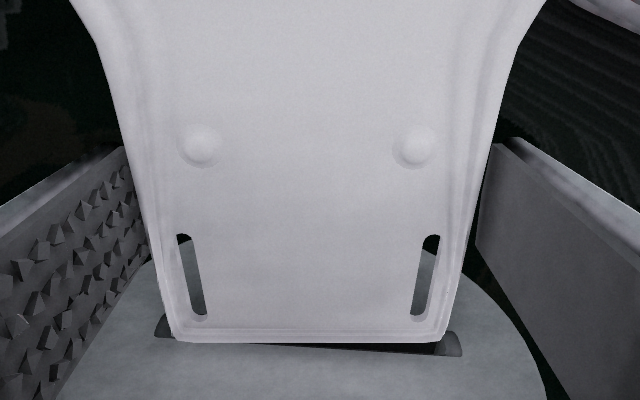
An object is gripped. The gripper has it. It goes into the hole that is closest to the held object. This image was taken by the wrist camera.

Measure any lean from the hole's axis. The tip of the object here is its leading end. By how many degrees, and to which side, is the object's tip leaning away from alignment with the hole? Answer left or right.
3 degrees, right
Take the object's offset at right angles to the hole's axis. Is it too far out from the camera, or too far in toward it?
Too far in toward the camera, 2.9 mm.
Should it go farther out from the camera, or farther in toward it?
Farther out from the camera, 2.9 mm.
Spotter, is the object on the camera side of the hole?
Yes
